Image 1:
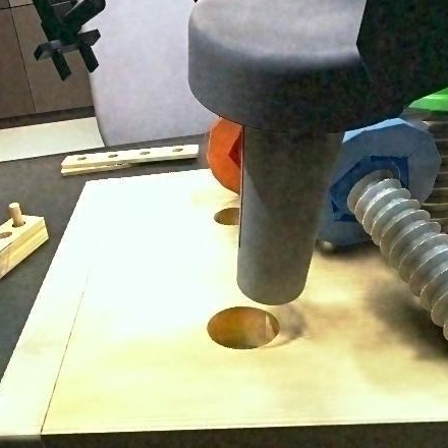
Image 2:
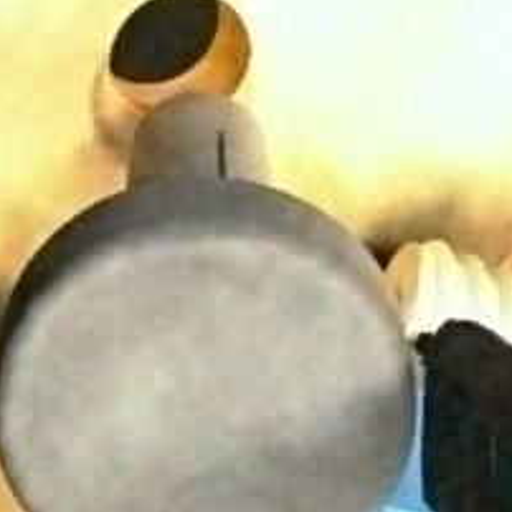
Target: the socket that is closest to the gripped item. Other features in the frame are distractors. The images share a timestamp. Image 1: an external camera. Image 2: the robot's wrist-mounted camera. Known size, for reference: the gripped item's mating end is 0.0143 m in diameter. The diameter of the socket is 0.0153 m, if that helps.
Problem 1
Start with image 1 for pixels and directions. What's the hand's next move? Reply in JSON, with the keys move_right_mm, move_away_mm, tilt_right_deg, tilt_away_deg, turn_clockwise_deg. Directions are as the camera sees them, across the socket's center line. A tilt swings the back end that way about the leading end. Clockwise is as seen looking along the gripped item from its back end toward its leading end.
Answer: {"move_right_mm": -6.0, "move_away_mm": -3.0, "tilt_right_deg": -5, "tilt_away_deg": 15, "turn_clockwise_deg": 0}
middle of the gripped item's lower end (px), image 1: (270, 280)
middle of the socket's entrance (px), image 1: (242, 326)
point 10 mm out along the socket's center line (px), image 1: (240, 288)
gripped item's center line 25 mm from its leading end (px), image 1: (283, 184)
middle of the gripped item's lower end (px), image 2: (198, 154)
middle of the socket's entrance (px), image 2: (180, 58)
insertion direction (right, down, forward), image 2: [-0.25, -0.37, 0.89]
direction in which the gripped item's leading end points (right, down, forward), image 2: [0.02, -0.33, 0.94]
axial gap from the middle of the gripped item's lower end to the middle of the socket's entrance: 9.7 mm
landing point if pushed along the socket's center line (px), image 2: (174, 116)
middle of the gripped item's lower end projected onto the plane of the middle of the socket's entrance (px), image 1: (270, 318)
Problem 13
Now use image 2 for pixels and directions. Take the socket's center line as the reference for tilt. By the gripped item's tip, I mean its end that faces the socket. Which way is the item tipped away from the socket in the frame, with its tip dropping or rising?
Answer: dropping
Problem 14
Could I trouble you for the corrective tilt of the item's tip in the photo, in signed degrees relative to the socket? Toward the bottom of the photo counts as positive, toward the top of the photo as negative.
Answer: -3°
